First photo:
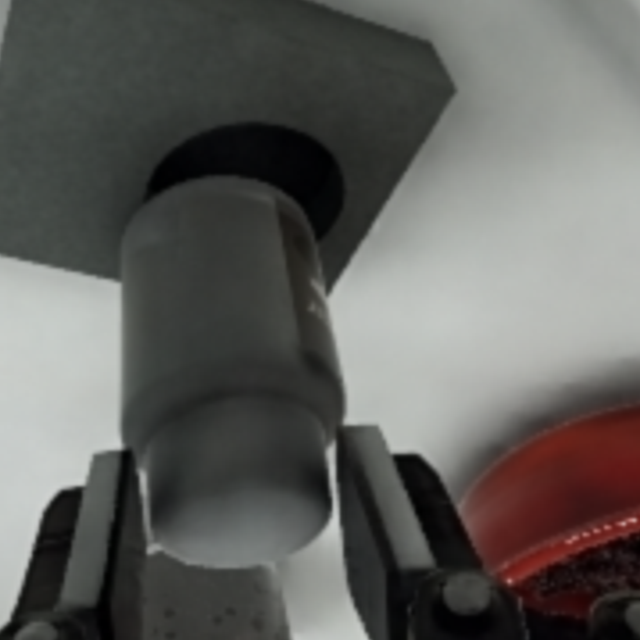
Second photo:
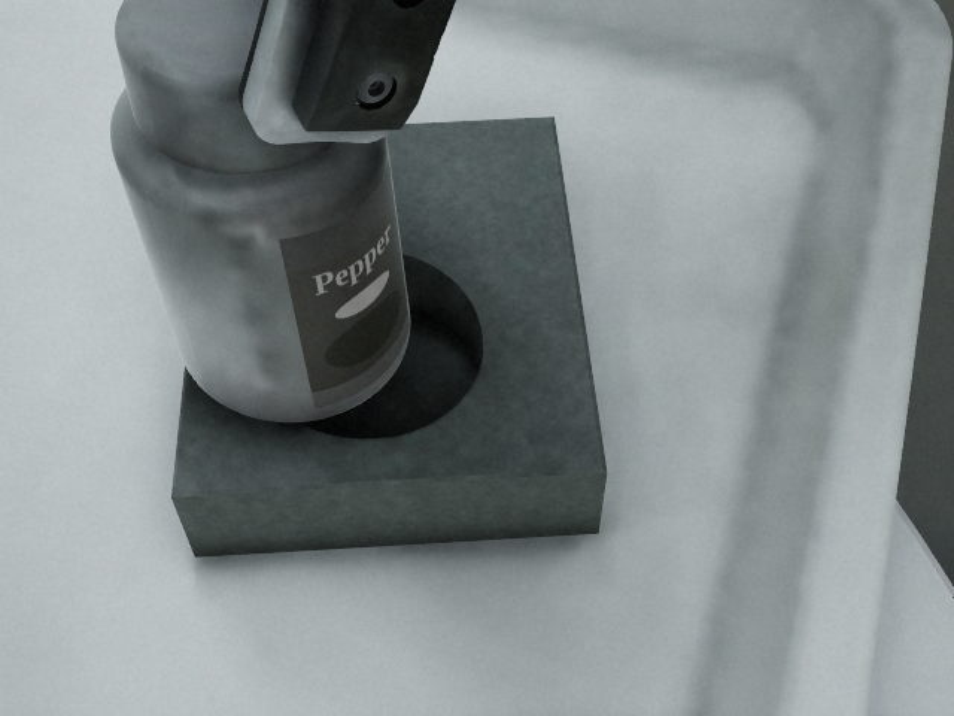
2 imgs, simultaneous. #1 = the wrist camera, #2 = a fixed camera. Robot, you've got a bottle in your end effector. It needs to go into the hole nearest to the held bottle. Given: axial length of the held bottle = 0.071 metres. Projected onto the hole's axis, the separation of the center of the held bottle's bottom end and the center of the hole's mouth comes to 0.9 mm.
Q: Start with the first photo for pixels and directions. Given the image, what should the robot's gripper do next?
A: Move the bottle 7 mm right and 11 mm to the near side. Then guide it straight in.
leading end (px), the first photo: (216, 243)
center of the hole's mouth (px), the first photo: (244, 202)
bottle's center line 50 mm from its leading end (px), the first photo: (233, 420)
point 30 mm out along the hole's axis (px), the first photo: (256, 297)
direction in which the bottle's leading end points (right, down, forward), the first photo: [-0.08, -0.65, 0.75]
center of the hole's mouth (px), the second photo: (365, 338)
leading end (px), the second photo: (295, 329)
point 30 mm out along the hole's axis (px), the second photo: (350, 224)
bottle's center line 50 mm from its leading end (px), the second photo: (255, 125)
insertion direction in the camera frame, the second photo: [0.01, 0.61, 0.80]
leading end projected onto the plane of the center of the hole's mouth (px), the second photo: (296, 333)
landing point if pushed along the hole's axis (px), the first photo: (216, 241)
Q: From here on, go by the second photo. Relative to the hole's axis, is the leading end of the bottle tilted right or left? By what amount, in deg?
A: 0°
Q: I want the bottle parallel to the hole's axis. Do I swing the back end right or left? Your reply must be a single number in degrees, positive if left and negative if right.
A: 0
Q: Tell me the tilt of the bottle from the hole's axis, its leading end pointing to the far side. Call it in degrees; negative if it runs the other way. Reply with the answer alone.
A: +1
